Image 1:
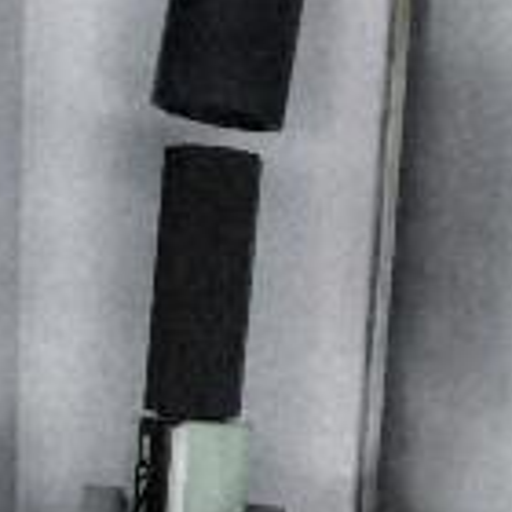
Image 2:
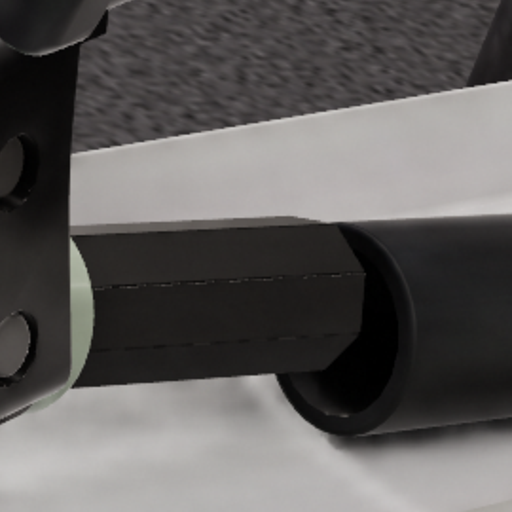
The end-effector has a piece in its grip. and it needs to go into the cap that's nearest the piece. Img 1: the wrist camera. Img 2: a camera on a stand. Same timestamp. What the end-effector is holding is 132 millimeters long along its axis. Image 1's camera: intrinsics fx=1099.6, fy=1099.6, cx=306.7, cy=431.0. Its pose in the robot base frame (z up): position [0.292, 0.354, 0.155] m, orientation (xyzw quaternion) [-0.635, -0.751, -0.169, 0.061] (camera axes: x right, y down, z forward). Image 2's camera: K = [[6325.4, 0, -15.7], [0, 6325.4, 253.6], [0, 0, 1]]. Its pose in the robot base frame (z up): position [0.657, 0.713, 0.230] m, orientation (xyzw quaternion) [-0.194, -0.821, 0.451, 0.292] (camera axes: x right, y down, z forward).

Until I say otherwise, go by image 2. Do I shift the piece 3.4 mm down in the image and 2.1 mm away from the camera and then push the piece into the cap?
No. Swing the piece's back end 6° away from the camera, pivoting on its leading end. Then make that move, and slide it straight in.
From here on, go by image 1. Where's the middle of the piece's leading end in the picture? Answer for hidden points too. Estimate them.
(214, 153)
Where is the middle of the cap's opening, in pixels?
(216, 117)
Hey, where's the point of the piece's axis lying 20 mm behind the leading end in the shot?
(202, 299)
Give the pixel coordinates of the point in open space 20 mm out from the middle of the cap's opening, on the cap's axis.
(191, 259)
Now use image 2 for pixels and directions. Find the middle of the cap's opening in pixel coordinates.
(336, 329)
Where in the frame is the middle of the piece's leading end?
(306, 292)
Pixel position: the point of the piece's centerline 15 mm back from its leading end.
(192, 299)
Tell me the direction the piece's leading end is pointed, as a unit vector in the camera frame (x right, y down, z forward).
[0.68, -0.03, 0.73]
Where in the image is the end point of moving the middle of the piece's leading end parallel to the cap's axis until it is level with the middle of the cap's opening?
(349, 289)
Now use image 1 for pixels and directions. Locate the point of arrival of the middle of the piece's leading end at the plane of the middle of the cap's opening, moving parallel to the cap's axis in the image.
(221, 114)
